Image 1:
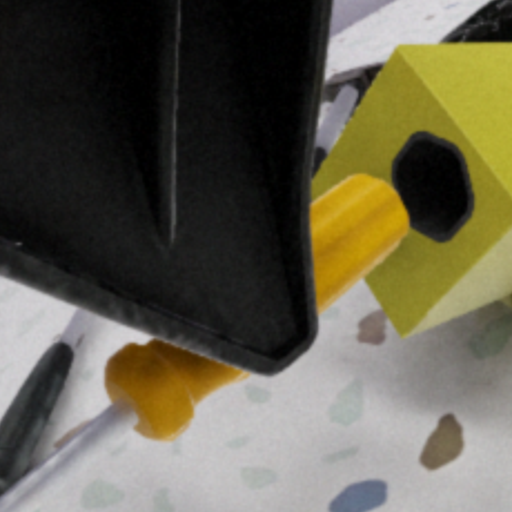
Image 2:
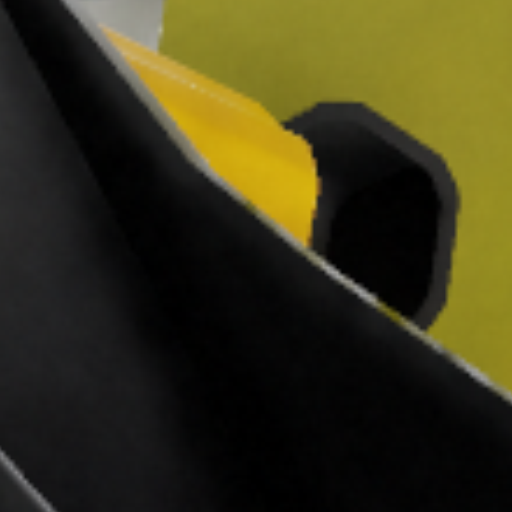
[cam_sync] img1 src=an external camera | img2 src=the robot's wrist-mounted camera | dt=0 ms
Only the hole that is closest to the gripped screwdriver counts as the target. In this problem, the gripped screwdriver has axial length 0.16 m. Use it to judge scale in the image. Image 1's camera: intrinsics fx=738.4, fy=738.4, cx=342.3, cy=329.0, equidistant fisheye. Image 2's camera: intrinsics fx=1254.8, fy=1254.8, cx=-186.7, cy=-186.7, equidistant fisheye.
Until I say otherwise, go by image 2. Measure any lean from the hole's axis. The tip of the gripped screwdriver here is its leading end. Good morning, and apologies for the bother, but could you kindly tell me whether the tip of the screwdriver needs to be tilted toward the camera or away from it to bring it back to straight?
Away

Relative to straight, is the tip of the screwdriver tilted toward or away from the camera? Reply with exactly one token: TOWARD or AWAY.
TOWARD

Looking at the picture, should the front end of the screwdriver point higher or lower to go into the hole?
higher

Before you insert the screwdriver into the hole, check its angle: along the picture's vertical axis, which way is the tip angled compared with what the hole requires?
Down

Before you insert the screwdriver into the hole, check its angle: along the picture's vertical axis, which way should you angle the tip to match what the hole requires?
Up

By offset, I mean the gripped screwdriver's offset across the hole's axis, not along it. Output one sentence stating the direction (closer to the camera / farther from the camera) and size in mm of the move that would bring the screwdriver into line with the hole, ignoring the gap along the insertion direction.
Move it 2 mm closer to the camera.

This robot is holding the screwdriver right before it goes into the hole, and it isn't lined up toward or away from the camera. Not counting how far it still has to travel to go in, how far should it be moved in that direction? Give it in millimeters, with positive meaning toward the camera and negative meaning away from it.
+2 mm
